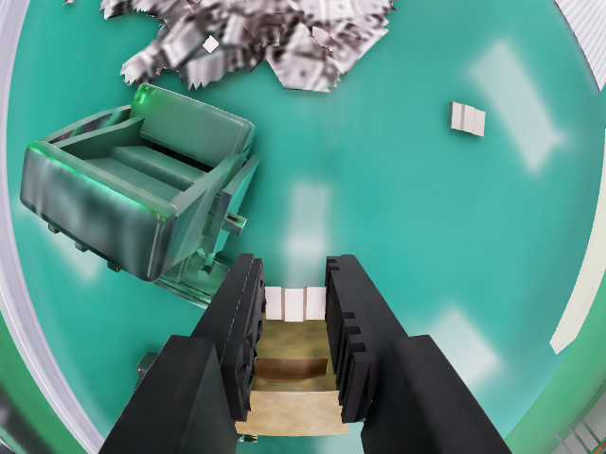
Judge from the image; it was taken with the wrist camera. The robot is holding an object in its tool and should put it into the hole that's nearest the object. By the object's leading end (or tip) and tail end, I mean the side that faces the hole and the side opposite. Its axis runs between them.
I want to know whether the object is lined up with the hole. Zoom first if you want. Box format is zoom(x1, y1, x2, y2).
zoom(170, 240, 350, 420)
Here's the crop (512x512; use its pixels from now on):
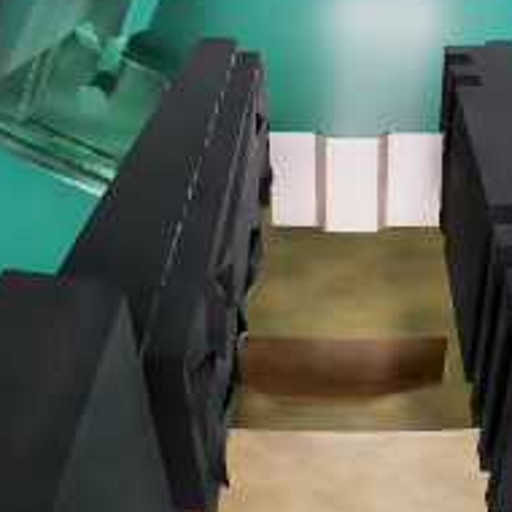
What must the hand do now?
Shift the object 2.6 mm left and 7.7 mm to the near side. Then guide it straight in.
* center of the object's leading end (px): x=359, y=222
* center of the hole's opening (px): x=331, y=369
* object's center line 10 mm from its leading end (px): x=360, y=131
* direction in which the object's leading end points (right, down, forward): [-0.02, 0.96, 0.28]
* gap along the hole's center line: 12.2 mm
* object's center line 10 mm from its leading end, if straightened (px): x=360, y=131
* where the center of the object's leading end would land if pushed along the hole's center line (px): x=358, y=316
